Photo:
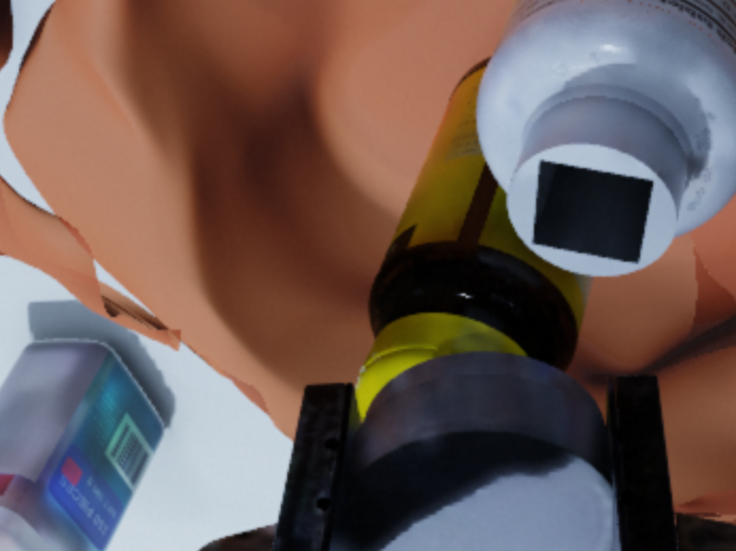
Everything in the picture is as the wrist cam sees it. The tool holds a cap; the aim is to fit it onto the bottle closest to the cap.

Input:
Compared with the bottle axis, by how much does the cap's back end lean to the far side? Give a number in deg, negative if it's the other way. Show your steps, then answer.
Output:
Leading end at (484, 439)
10 mm back along its center line: (483, 490)
If it were straight, that would be at (468, 492)
The difference has a component of 4.5 px to the near side
At about 3.82 px/mm, that's 4.5 / 3.82 = 1.2 mm
Its back end leans asin(1.2 / 10) = 7° that way, so its leading end points to the far side
Answer: -7
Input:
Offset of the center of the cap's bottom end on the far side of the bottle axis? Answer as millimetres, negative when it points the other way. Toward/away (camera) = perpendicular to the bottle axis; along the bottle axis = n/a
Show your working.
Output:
Leading end at (484, 439), bottle at (590, 213)
Gap along the axis ≈ 63.3 mm
Pushed straight on, it lands at (566, 170)
Its miss has a component of 35.1 px to the near side
Scale that way ≈ 4.14 px/mm
Offset = 35.1 / 4.14 = 8.5 mm
Answer: -8.5
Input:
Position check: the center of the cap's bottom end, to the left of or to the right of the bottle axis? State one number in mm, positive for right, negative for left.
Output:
-6.5
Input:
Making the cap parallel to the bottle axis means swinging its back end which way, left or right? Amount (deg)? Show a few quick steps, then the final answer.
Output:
Leading end at (484, 439)
10 mm back along its center line: (483, 490)
If it were straight, that would be at (468, 492)
The difference has a component of 14.0 px right
At about 6.88 px/mm, that's 14.0 / 6.88 = 2.0 mm
Its back end leans asin(2.0 / 10) = 12° that way, so its leading end points left
Answer: left, 12 degrees
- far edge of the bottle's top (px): (572, 272)
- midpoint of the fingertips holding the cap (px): (483, 424)
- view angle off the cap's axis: 48 degrees
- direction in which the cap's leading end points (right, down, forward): [0.02, -0.73, 0.68]
